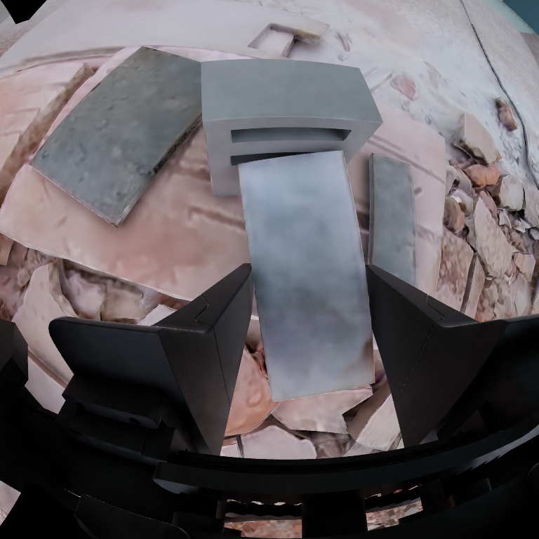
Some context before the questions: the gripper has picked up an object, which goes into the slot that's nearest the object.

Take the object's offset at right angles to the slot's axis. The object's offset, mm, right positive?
2.8 mm
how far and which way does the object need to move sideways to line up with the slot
2.8 mm left
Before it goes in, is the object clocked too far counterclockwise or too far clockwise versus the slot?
counterclockwise
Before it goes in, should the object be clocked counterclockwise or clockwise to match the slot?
clockwise
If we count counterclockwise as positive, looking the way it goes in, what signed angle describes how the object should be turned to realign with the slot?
-15°
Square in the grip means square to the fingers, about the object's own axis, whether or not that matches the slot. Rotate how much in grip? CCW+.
-4°
